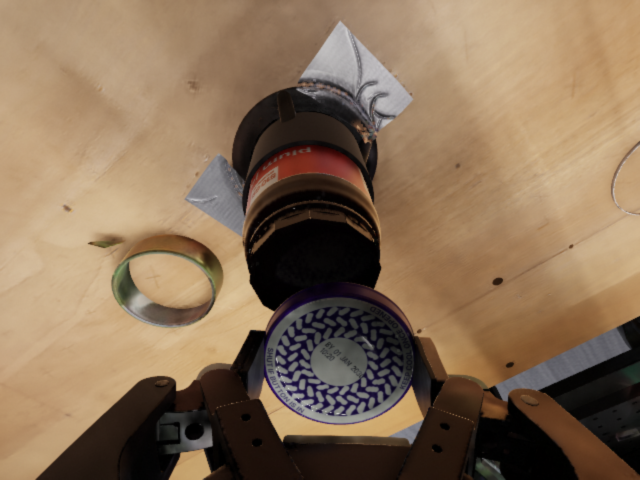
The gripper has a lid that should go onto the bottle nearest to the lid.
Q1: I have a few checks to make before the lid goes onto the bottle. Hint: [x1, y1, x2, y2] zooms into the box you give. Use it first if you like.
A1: [170, 90, 500, 420]
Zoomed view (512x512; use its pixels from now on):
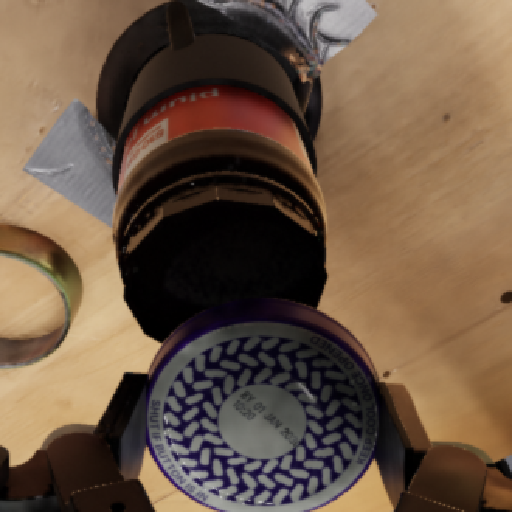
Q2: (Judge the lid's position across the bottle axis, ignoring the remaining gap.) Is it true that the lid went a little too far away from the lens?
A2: Yes
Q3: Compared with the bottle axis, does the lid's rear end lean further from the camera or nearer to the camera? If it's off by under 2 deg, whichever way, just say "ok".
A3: Nearer
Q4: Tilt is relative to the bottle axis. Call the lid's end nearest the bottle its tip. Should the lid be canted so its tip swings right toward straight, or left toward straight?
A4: Left
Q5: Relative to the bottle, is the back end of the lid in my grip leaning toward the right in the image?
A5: No
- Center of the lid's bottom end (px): (261, 403)
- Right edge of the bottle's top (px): (327, 274)
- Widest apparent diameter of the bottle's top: 204 px
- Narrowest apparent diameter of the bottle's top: 159 px
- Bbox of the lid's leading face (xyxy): [144, 296, 380, 498]
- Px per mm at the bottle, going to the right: 3.4
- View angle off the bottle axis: 39.0 deg
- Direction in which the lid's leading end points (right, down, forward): [0.04, -0.33, 0.94]
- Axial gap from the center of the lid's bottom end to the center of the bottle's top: 23.8 mm
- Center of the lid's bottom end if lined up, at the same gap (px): (232, 344)
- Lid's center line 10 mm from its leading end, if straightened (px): (266, 432)
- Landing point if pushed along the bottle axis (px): (253, 344)
